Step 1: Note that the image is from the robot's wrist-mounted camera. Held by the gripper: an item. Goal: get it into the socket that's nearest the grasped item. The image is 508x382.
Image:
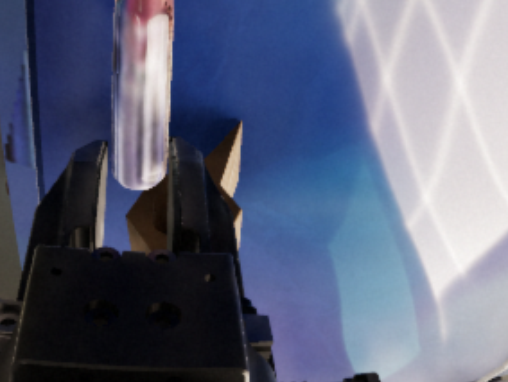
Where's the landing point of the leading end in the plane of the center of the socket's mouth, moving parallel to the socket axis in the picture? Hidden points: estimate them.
(141, 203)
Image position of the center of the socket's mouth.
(184, 212)
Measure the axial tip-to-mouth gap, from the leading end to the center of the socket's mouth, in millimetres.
13.4
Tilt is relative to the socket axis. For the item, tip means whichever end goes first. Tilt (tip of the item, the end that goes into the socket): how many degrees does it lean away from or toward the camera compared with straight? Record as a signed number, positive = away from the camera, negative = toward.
-11.5°
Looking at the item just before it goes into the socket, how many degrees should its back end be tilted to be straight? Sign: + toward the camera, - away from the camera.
+11.5°
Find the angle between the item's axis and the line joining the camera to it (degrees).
48.8
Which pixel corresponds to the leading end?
(138, 178)
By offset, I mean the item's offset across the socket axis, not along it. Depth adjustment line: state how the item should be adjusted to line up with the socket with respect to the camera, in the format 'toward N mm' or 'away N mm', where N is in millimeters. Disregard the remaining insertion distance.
toward 4.8 mm
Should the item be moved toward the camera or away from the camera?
toward the camera
